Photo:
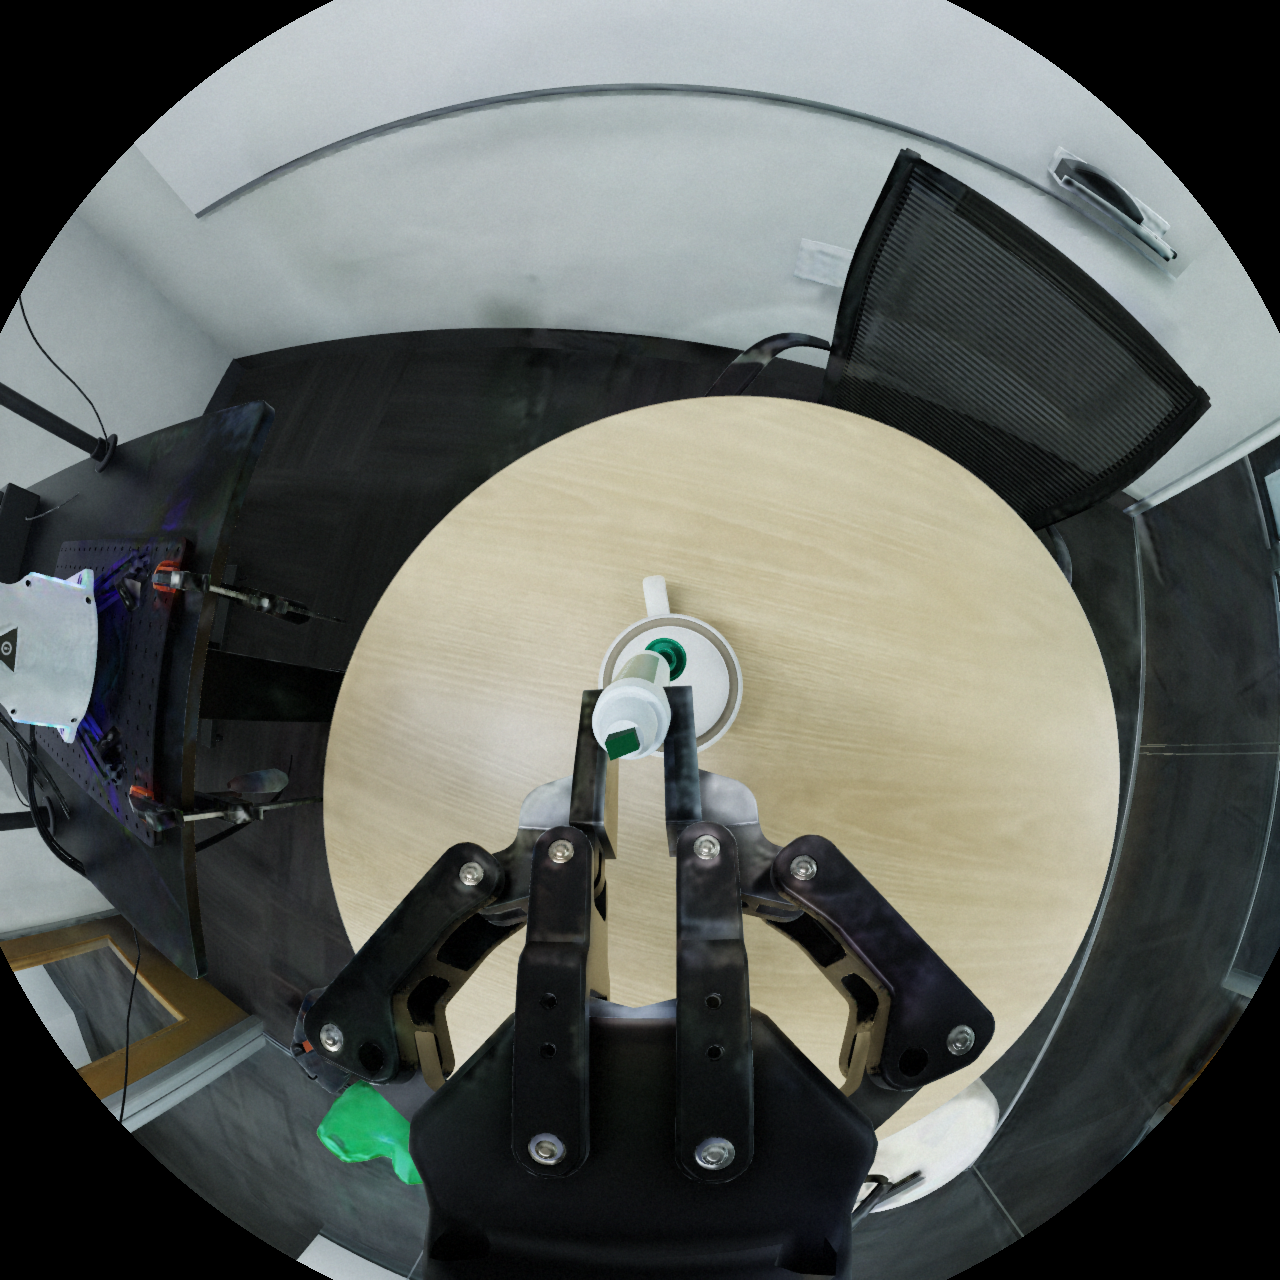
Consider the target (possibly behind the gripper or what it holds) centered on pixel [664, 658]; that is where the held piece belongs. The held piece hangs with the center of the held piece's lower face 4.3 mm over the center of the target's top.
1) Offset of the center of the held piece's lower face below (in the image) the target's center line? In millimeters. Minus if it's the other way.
6.3

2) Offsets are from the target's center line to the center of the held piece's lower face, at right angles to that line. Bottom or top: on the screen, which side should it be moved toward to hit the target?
top

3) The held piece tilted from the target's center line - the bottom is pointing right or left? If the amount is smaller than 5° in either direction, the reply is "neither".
neither

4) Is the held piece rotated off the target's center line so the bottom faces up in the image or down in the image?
Up

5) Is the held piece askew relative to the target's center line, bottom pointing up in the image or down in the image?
Up
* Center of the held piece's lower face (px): (647, 673)
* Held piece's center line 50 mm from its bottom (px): (640, 692)
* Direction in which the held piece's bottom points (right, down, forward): [0.05, -0.05, 1.00]
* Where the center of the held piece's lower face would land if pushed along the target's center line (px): (647, 673)
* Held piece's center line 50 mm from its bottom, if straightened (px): (638, 657)
